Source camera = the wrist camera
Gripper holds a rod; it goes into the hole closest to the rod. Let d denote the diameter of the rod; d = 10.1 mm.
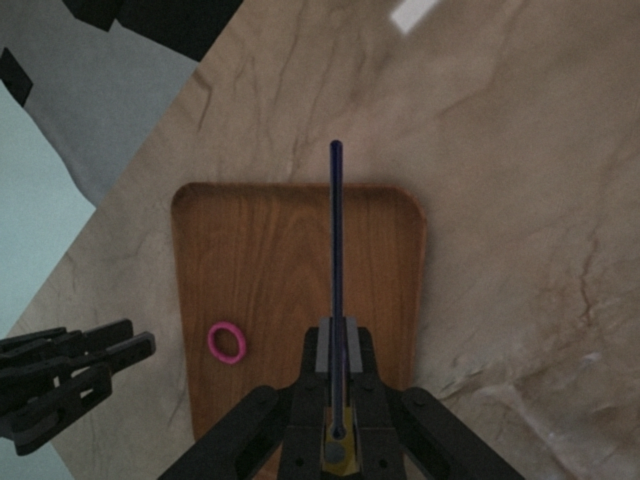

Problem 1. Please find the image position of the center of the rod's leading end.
(338, 437)
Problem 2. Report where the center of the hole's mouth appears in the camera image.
(333, 452)
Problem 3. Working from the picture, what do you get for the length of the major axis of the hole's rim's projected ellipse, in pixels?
23 px
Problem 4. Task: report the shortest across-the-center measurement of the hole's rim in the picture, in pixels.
21 px
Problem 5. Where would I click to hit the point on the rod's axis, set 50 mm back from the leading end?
(337, 358)
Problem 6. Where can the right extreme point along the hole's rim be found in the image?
(344, 453)
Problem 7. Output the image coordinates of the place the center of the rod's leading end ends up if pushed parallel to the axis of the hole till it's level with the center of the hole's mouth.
(336, 473)
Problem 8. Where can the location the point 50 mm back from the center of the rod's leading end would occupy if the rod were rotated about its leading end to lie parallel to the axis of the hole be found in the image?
(341, 359)
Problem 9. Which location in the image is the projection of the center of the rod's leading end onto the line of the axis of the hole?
(334, 418)
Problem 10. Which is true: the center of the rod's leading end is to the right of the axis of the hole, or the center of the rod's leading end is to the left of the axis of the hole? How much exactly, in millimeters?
right, 2.7 mm
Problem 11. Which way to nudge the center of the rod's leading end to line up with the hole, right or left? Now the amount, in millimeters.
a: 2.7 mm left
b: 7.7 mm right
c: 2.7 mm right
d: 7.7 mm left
a
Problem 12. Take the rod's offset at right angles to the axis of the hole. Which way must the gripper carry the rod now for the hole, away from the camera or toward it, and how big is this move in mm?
Away from the camera, 13.5 mm.
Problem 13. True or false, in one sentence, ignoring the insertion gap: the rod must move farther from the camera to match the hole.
True, it must move farther from the camera.
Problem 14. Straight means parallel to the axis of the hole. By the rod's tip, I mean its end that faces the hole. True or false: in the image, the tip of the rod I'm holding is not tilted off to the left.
True
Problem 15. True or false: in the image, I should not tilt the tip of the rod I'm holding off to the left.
False
